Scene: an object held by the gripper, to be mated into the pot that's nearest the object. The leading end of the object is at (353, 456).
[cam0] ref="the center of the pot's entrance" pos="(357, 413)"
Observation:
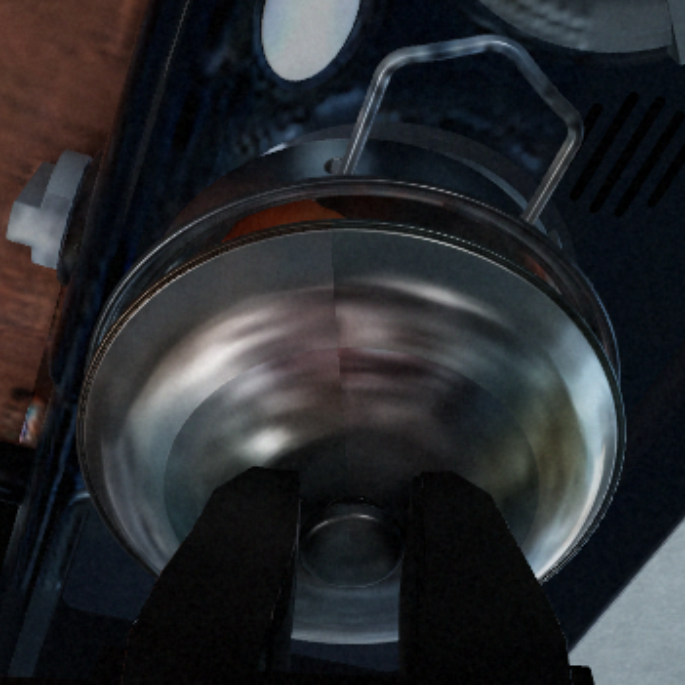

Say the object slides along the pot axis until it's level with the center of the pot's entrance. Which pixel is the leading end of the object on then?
(353, 404)

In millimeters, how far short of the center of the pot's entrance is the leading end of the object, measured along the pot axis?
14 mm

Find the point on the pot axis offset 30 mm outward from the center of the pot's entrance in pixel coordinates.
(359, 533)

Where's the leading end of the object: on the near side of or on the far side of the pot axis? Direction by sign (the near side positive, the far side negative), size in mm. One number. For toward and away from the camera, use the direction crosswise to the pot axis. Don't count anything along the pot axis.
2

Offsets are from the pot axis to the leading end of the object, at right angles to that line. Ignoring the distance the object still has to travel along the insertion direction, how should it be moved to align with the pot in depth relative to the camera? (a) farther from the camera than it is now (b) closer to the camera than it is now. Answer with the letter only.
a

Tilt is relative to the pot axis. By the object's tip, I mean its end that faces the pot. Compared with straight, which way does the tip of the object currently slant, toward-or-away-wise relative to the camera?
Away from the camera

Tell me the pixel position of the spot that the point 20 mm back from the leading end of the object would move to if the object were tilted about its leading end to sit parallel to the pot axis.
(354, 543)

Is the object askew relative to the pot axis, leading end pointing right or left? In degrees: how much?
Right, 1°

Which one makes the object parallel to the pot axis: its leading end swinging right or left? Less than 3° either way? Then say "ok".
ok

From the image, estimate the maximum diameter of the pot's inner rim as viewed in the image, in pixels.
515 px

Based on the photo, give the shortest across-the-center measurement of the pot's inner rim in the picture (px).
393 px

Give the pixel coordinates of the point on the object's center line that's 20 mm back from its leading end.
(351, 539)
